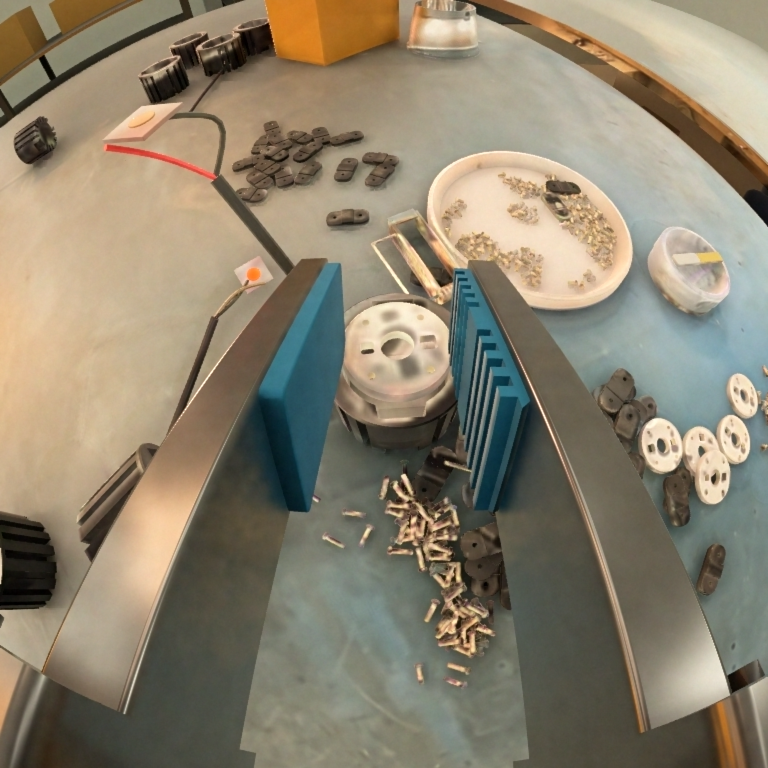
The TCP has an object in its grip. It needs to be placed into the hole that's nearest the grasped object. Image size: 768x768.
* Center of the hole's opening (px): [396, 354]
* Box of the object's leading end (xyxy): [341, 308, 452, 402]
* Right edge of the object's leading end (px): [452, 351]
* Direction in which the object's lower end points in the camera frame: [0.03, 0.47, 0.88]
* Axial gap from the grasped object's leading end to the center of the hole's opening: 35.5 mm
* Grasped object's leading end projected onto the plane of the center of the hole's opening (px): [397, 403]
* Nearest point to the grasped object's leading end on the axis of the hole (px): [395, 291]
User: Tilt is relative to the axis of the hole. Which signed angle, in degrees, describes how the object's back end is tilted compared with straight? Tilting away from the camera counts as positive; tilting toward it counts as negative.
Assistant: +5.3°
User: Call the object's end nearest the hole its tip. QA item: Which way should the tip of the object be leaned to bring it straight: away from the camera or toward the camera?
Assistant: The tip should be leaned 5.3° away from the camera.
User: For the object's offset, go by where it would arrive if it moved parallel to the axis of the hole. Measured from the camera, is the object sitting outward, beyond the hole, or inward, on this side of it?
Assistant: Inward
